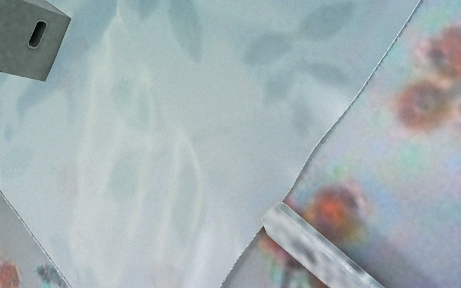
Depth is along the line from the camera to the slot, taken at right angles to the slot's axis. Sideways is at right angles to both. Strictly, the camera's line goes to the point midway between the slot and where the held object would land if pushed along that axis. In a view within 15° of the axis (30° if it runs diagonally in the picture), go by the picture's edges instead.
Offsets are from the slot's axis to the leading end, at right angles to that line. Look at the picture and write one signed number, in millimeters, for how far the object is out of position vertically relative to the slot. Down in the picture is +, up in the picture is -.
-1.9 mm
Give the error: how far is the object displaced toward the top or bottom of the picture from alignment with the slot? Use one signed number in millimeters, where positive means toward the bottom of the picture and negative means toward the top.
-1.9 mm
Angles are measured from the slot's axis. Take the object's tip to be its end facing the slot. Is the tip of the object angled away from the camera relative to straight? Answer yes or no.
no
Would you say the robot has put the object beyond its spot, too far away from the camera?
Yes
